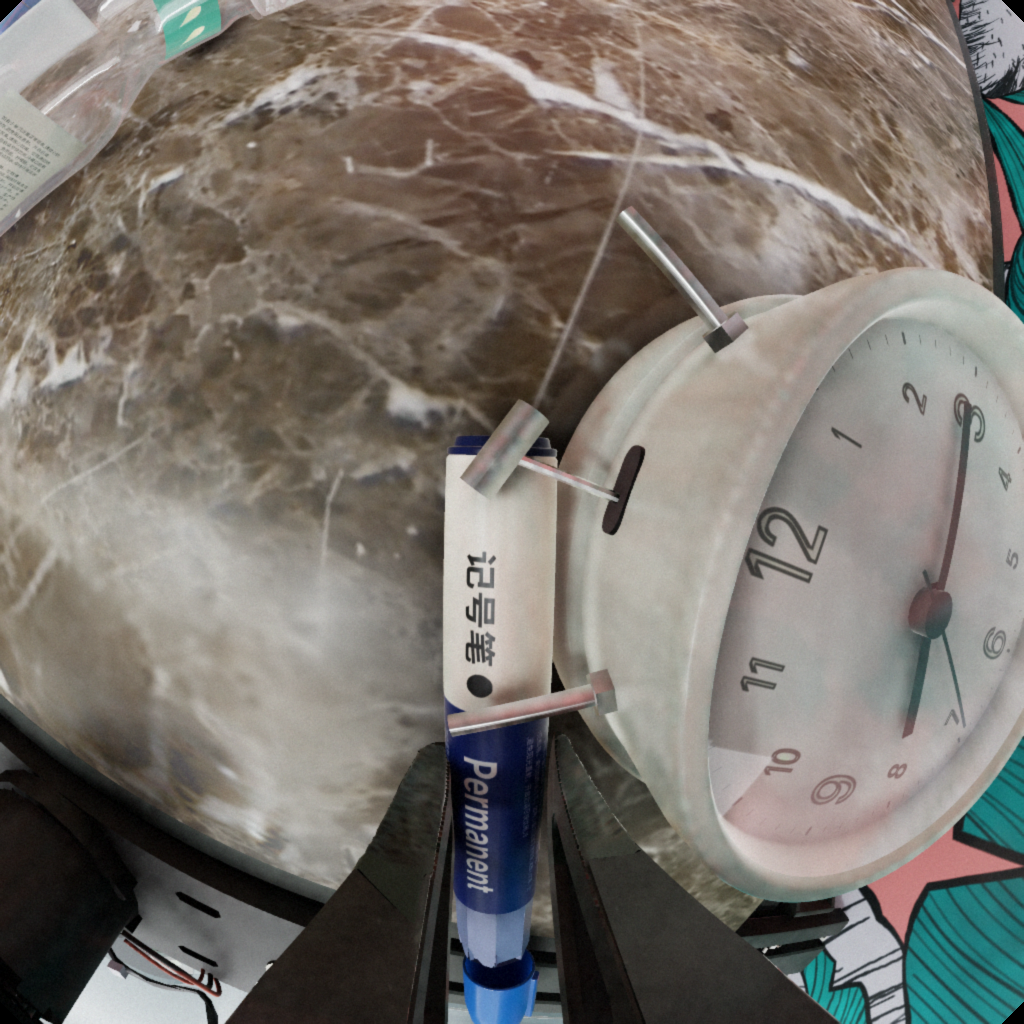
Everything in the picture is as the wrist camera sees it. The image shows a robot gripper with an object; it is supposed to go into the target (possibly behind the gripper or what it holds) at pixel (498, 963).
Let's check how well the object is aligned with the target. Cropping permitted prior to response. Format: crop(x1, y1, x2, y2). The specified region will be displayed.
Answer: crop(360, 704, 680, 1024)
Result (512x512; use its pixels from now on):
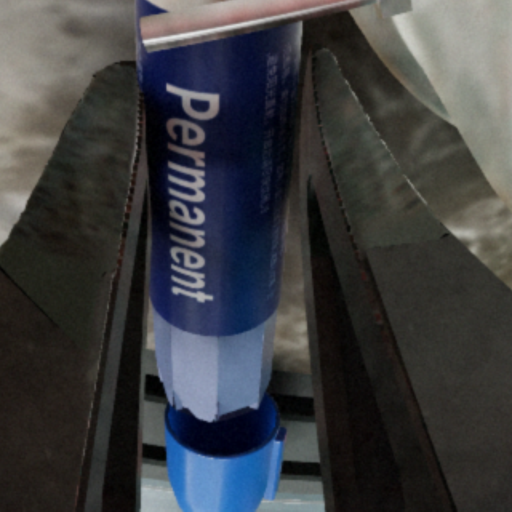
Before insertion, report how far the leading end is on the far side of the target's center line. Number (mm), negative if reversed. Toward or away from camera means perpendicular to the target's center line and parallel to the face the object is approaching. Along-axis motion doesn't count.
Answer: -1.7
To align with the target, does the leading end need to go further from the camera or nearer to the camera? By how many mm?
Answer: Further, 1.7 mm
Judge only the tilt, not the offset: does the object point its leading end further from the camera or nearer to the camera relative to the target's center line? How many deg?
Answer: Further, 3.3°
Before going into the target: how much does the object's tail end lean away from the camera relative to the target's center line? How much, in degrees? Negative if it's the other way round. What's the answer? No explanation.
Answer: -3.3
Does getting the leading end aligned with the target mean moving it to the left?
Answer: No
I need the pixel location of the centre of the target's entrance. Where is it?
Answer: (222, 415)
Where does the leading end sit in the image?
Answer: (215, 381)
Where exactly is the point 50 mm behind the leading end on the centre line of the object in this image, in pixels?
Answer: (217, 187)
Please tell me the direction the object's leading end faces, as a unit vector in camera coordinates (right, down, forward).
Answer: [-0.03, 0.99, 0.12]
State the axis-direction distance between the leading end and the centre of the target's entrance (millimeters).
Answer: 14.2 mm
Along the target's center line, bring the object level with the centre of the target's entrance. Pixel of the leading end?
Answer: (213, 421)
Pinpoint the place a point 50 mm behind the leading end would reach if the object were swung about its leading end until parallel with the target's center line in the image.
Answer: (222, 174)
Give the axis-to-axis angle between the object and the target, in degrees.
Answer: 3.3°
